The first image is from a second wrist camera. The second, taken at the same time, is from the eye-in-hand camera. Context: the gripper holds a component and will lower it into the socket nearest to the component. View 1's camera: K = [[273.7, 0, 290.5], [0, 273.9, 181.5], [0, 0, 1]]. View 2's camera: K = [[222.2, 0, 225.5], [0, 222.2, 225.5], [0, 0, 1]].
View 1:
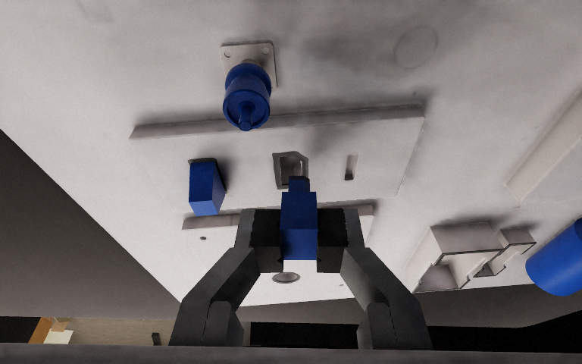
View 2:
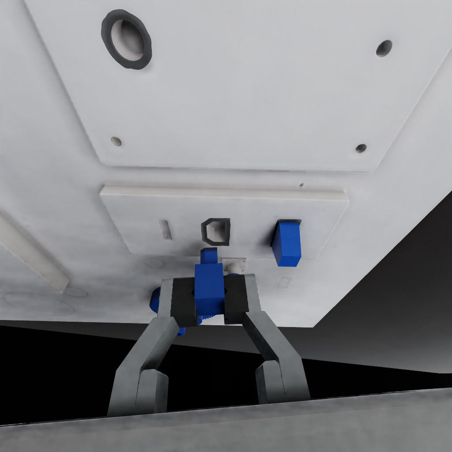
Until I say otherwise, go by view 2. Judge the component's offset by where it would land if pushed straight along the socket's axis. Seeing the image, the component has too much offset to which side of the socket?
The left
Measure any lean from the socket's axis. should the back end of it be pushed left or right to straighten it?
left
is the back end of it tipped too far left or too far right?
right
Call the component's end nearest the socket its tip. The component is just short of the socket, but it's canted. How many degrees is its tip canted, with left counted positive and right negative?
+5°
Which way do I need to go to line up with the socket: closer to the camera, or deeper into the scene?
Closer to the camera.
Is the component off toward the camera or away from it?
away
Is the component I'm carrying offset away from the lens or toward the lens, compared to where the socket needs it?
It's offset away from the lens.
